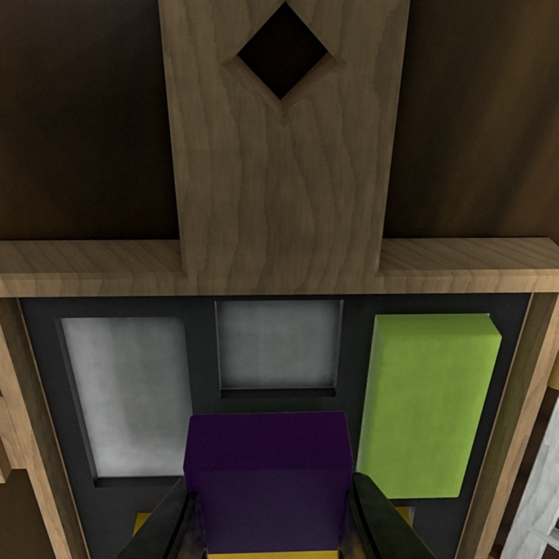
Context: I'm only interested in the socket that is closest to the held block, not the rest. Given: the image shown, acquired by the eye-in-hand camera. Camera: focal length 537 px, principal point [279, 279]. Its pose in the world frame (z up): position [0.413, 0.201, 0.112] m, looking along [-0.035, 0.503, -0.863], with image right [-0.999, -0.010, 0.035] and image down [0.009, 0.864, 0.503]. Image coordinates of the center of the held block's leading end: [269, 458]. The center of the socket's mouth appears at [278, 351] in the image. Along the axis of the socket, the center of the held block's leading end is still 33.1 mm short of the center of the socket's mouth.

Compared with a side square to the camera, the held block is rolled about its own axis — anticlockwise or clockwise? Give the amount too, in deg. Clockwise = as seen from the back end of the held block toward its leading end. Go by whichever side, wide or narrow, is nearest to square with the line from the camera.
1° anticlockwise

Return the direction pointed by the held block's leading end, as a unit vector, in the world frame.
[-0.01, -0.10, -1.00]

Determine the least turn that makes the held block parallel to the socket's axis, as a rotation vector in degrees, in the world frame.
[6, -1, 0]

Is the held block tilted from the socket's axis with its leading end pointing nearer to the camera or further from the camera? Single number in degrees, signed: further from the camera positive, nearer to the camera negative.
-6

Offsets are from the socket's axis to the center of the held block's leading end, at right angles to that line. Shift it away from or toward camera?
Away

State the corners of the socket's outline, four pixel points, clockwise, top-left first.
[213, 300], [344, 299], [335, 397], [219, 399]

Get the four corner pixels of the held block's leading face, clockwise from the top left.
[189, 412], [345, 408], [337, 497], [203, 501]

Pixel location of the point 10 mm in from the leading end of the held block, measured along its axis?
[269, 508]

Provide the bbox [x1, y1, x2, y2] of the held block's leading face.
[189, 408, 345, 501]

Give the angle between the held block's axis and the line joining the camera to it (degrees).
54

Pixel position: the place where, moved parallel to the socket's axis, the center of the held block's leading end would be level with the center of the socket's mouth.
[266, 350]
